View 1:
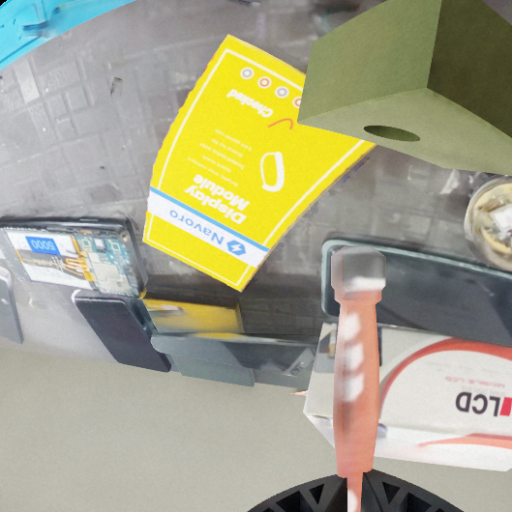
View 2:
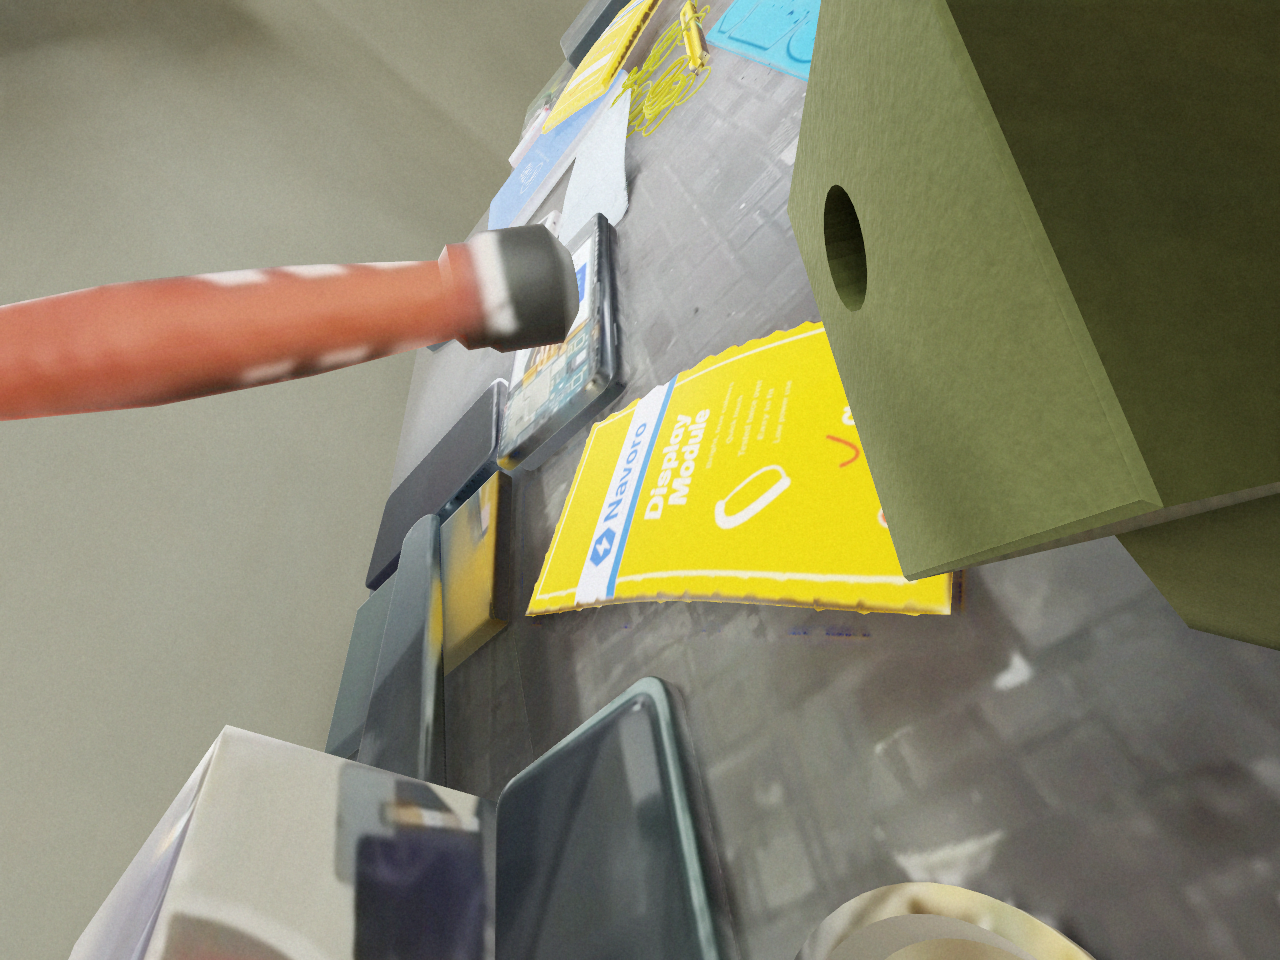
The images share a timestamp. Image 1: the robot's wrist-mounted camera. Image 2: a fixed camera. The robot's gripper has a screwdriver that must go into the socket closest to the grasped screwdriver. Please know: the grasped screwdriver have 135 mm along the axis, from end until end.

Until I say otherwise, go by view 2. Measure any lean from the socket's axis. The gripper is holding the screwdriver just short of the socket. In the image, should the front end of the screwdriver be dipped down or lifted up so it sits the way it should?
up
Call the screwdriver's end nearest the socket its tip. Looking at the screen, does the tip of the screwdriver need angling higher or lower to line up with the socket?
Higher
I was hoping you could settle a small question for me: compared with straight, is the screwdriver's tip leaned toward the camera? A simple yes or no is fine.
No
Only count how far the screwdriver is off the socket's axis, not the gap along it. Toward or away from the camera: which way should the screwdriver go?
Toward the camera
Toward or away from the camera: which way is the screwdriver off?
Away from the camera
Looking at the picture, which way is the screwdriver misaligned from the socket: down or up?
Up
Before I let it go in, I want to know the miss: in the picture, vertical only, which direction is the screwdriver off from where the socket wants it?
Up
